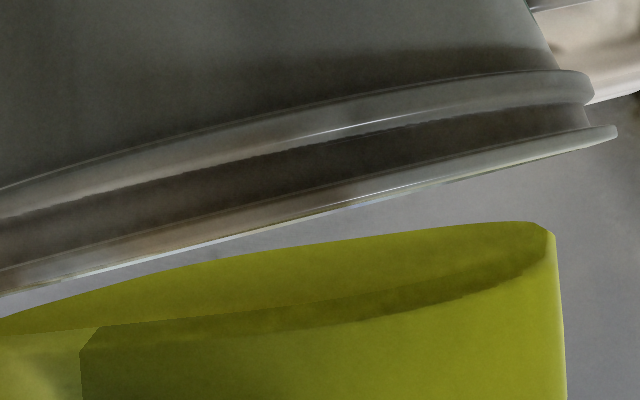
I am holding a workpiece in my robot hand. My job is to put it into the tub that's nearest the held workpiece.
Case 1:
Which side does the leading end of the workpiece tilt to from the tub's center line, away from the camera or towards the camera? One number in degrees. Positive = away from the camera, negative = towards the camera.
-2
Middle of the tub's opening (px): [271, 224]
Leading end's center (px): [277, 266]
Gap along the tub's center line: 7.2 mm
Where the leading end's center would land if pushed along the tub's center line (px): [266, 224]
